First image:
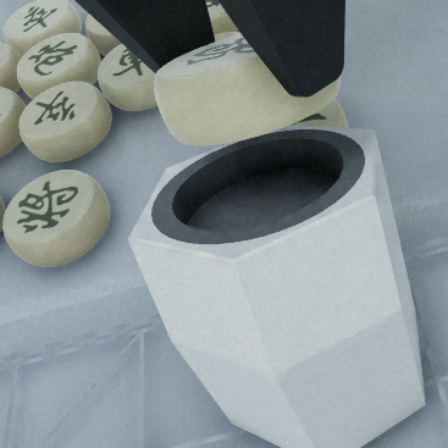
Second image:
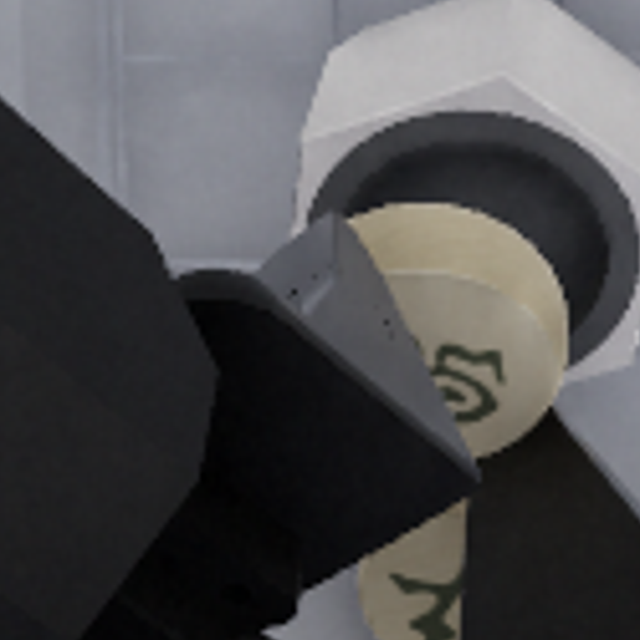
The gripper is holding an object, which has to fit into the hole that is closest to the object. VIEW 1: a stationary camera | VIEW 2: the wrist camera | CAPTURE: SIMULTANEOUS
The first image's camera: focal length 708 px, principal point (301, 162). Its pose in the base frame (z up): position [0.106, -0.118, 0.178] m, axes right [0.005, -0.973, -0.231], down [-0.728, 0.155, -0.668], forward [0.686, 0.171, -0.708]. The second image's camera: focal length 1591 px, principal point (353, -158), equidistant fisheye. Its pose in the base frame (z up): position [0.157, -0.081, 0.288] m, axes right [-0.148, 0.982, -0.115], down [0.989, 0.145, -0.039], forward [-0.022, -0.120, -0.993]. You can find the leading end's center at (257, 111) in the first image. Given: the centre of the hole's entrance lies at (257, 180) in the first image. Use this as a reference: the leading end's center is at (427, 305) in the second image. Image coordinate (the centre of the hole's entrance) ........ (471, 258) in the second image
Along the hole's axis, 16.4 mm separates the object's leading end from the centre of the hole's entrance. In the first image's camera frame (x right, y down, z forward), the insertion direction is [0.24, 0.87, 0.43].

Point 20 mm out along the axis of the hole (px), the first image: (230, 95)
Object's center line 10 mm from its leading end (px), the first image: (242, 64)
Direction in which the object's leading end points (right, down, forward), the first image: [0.27, 0.90, 0.34]
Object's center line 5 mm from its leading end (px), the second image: (424, 329)
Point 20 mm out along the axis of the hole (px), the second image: (461, 339)
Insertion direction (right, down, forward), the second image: [0.13, -0.30, 0.95]
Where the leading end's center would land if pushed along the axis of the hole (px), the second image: (437, 240)
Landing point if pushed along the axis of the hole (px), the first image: (278, 180)
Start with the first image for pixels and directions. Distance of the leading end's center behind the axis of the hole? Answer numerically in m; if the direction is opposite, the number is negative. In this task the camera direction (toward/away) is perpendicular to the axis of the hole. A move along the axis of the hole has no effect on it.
-0.0035
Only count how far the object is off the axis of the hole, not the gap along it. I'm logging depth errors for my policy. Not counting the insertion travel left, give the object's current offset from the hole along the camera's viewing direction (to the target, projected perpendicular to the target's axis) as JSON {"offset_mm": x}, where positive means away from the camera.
{"offset_mm": -3.5}
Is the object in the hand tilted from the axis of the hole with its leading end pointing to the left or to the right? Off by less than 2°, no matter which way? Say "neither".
neither
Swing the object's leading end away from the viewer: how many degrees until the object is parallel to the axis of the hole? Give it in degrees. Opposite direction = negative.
6.0
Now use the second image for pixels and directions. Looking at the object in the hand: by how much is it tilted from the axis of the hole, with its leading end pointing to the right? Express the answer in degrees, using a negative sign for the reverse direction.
-2.0
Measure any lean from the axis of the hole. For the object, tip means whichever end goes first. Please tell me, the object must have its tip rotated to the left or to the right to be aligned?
To the right.
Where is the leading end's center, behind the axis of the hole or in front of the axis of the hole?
In front
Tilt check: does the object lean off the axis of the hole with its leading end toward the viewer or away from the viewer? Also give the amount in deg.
Toward, 5.7°
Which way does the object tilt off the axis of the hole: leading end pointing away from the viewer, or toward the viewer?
Toward
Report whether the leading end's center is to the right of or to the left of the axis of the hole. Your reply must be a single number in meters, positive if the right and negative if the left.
-0.0050
